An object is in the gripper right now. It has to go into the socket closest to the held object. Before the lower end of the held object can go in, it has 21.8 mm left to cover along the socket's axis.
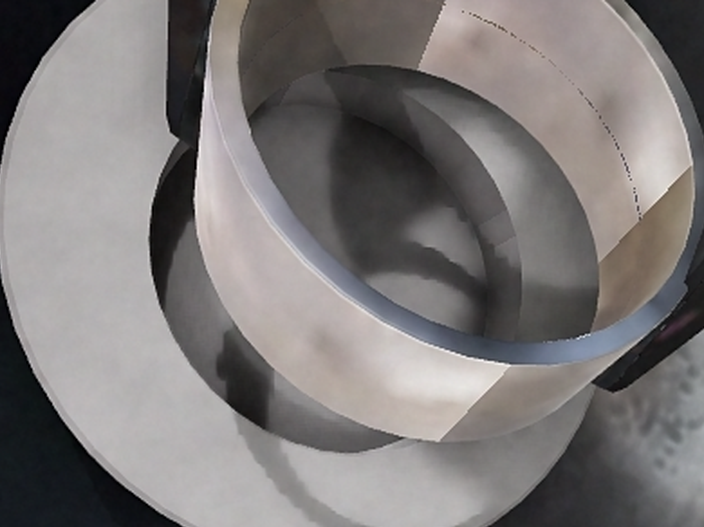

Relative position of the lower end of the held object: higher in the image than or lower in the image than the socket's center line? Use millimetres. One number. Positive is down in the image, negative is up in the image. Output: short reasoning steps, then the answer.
Leading end at (425, 238), socket at (354, 267)
Gap along the axis ≈ 21.8 mm
Pushed straight in, it lands at (366, 276)
Its miss has a component of 8.6 px down in the image
Scale that way ≈ 8.23 px/mm
Offset = 8.6 / 8.23 = 1.0 mm
Answer: 1.0
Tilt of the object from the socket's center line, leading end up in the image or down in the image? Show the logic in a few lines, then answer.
Leading end at (425, 238)
10 mm back along its center line: (456, 182)
If it were straight, that would be at (462, 214)
The difference has a component of 32.7 px up in the image
At about 11.09 px/mm, that's 32.7 / 11.09 = 2.9 mm
Its back end leans asin(2.9 / 10) = 17° that way, so its leading end points down in the image
Answer: down
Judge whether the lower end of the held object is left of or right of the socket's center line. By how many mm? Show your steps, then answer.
Leading end at (425, 238), socket at (354, 267)
Gap along the axis ≈ 21.8 mm
Pushed straight in, it lands at (366, 276)
Its miss has a component of 12.2 px right
Scale that way ≈ 8.03 px/mm
Offset = 12.2 / 8.03 = 1.5 mm
Answer: 1.5 mm right
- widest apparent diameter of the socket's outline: 399 px
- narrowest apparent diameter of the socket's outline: 353 px
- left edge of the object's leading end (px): (194, 215)
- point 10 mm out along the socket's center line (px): (377, 250)
